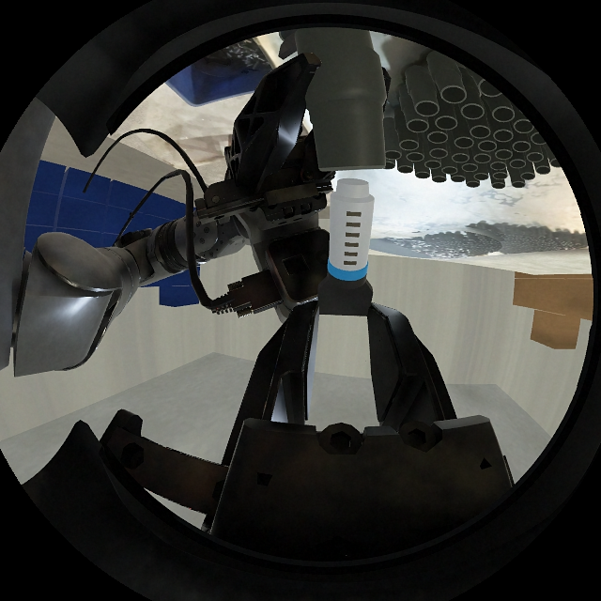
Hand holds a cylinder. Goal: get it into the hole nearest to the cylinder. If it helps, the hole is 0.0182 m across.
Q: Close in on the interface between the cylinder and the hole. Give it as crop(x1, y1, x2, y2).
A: crop(230, 140, 440, 350)
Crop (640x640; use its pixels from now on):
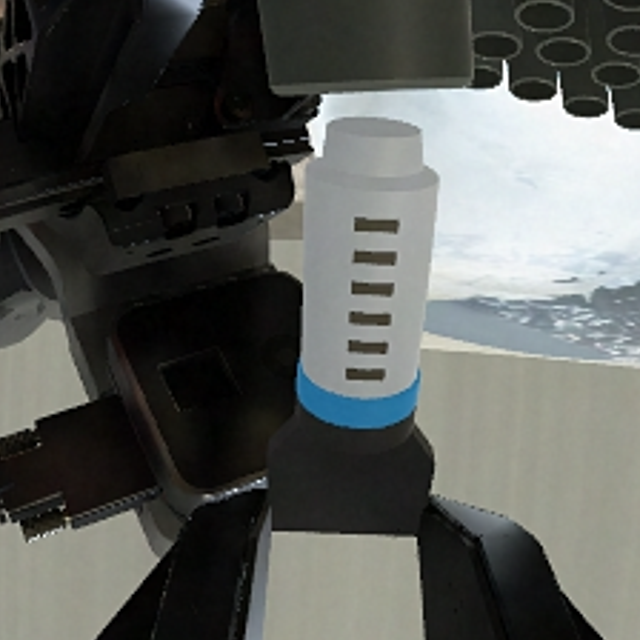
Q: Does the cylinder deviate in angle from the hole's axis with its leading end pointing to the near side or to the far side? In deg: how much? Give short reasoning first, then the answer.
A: Leading end at (374, 126)
50 mm back along its center line: (348, 484)
If it were straight, that would be at (389, 516)
The difference has a component of 27.2 px to the far side
At about 4.2 px/mm, that's 27.2 / 4.2 = 6.5 mm
Its tail end leans asin(6.5 / 50) = 7° that way, so its leading end points to the near side
Answer: near side, 7 degrees
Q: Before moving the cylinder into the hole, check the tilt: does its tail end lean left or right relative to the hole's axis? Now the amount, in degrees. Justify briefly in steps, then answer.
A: Leading end at (374, 126)
50 mm back along its center line: (348, 484)
If it were straight, that would be at (389, 516)
The difference has a component of 42.7 px left
At about 7.19 px/mm, that's 42.7 / 7.19 = 5.9 mm
Its tail end leans asin(5.9 / 50) = 7° that way, so its leading end points right
Answer: left, 7 degrees
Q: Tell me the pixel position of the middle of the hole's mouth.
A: (372, 87)
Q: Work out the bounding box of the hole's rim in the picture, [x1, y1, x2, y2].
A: [283, 83, 462, 94]
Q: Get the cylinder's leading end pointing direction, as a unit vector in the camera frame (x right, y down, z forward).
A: [-0.05, -0.74, -0.67]
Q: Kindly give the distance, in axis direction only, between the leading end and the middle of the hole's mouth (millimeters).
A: 4.2 mm
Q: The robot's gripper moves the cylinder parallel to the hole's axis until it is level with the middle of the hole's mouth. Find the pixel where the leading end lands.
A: (370, 87)
